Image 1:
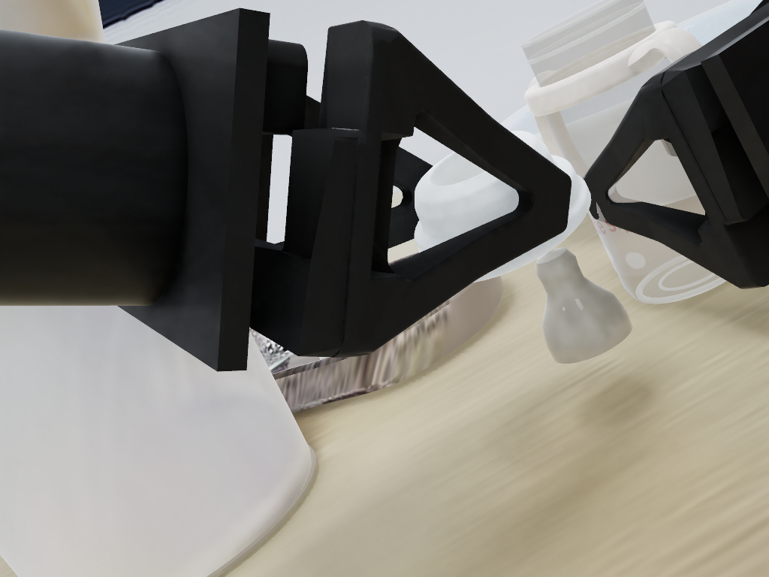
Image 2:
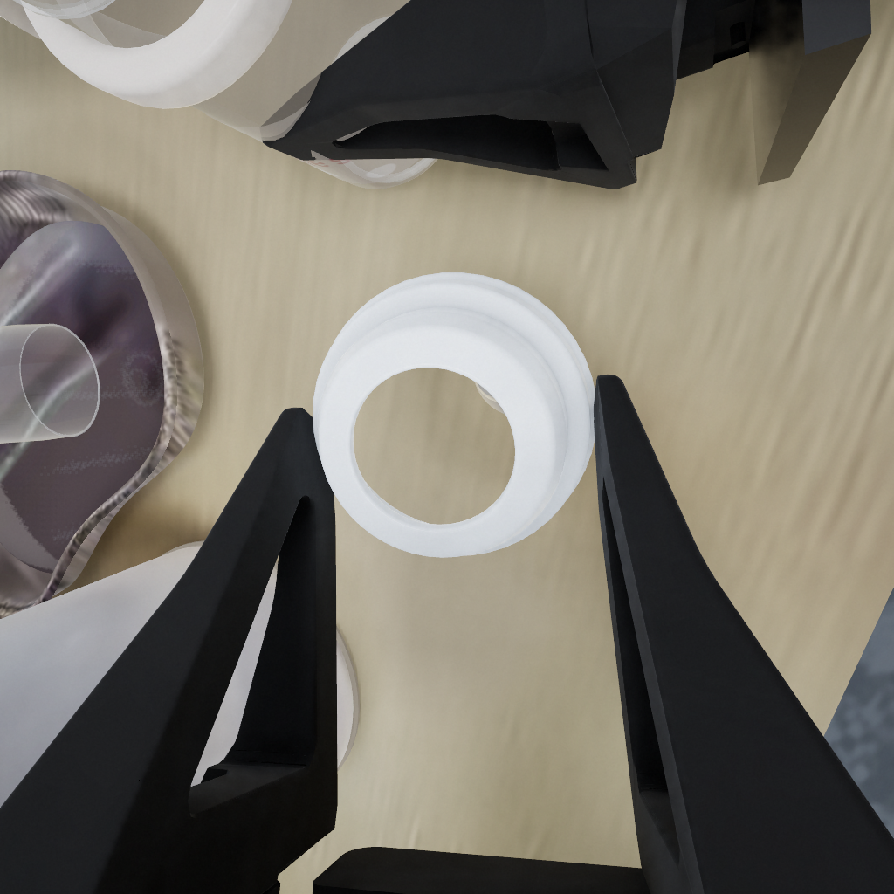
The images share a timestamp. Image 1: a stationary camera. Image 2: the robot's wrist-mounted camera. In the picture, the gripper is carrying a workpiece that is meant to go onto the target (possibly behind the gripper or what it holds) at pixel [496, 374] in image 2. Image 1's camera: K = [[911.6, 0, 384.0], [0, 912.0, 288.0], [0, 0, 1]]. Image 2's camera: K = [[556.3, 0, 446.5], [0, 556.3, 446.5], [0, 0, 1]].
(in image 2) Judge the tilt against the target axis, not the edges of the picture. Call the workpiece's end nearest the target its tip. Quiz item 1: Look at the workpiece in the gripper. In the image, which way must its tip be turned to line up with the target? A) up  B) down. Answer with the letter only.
B

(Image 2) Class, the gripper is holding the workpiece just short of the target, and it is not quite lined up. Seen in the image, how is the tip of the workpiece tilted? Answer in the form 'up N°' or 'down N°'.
up 8°

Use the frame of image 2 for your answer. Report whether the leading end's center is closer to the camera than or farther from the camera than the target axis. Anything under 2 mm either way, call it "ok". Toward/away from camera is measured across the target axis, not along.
farther

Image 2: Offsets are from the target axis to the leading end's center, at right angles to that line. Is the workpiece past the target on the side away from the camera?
Yes

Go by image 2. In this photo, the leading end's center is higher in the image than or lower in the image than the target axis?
lower

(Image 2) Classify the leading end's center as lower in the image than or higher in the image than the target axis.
lower

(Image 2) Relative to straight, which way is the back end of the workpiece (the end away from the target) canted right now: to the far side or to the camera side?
Camera side

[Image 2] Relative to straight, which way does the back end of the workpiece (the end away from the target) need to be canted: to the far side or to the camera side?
Far side
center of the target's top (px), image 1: [550, 253]
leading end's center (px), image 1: [505, 230]
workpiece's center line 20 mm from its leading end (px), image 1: [476, 171]
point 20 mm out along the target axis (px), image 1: [520, 191]
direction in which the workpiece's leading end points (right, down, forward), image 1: [0.45, 0.79, 0.41]
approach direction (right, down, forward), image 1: [0.46, 0.86, 0.21]
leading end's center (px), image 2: [454, 415]
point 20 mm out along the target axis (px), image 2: [465, 382]
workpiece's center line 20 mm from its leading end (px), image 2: [435, 445]
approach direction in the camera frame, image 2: [0.35, -0.19, 0.92]
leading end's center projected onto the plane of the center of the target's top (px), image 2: [473, 408]
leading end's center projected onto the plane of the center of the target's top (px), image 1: [522, 265]

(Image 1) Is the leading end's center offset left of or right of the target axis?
left

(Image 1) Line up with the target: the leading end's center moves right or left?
right
